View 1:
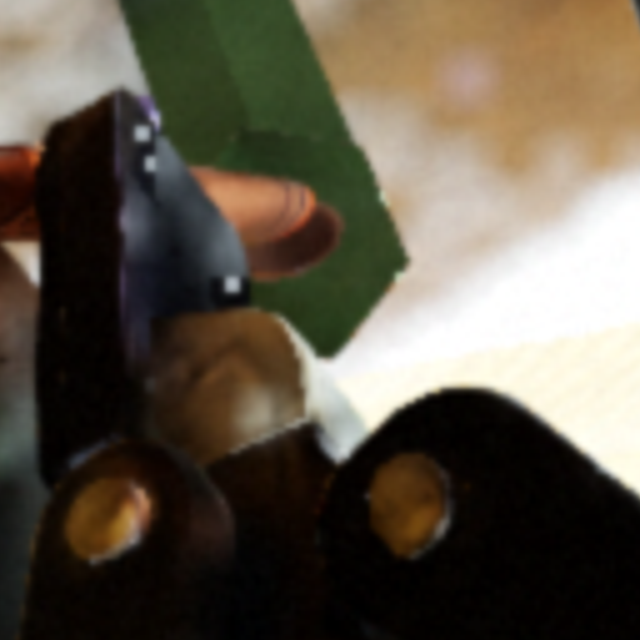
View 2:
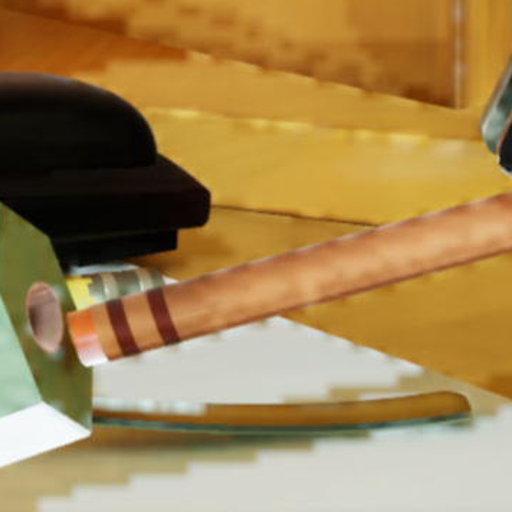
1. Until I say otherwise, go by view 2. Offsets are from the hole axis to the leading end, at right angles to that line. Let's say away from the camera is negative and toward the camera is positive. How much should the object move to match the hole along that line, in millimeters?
+1 mm

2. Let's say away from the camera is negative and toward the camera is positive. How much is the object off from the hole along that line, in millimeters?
-1 mm

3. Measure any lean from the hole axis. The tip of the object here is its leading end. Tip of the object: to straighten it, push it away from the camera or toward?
Away

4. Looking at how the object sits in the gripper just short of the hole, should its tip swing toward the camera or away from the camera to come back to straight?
Its tip should swing 15.1° away from the camera.

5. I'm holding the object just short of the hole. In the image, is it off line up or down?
down

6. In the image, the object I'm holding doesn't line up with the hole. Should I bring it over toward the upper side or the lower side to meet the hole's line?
upper

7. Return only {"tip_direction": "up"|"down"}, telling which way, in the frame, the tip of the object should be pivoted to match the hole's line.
{"tip_direction": "down"}

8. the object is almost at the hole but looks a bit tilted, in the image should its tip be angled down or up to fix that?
its tip should be angled down.

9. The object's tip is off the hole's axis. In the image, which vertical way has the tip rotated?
Up
